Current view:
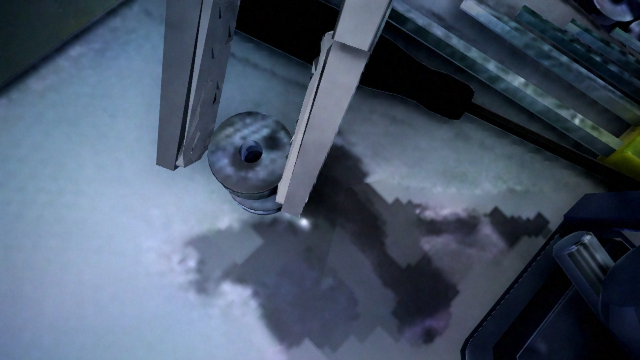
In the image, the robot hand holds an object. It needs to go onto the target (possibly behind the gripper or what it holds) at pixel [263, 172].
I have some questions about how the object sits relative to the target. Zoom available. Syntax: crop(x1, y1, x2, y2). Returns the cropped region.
crop(200, 90, 360, 250)
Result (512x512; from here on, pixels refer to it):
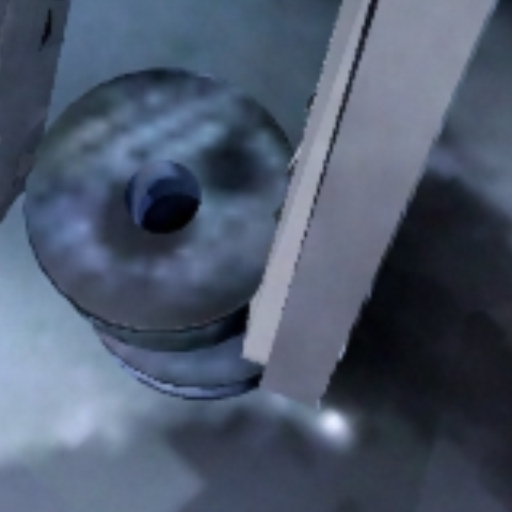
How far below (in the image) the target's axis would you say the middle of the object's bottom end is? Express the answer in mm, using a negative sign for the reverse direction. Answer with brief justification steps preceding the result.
Leading end at (176,226), target at (203,264)
Gap along the axis ≈ 3.9 mm
Pushed straight on, it lands at (178,237)
Its miss has a component of 26.7 px up in the image
Scale that way ≈ 11.03 px/mm
Offset = 26.7 / 11.03 = 2.4 mm
Answer: -2.4
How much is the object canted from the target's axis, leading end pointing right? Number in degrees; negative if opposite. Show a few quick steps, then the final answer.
Leading end at (176,226)
10 mm back along its center line: (161,193)
If it were straight, that would be at (170,194)
The difference has a component of 8.8 px left
At about 12.95 px/mm, that's 8.8 / 12.95 = 0.7 mm
Its upper end leans asin(0.7 / 10) = 4° that way, so its leading end points right
Answer: +4
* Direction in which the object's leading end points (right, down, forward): [-0.04, 0.22, 0.98]
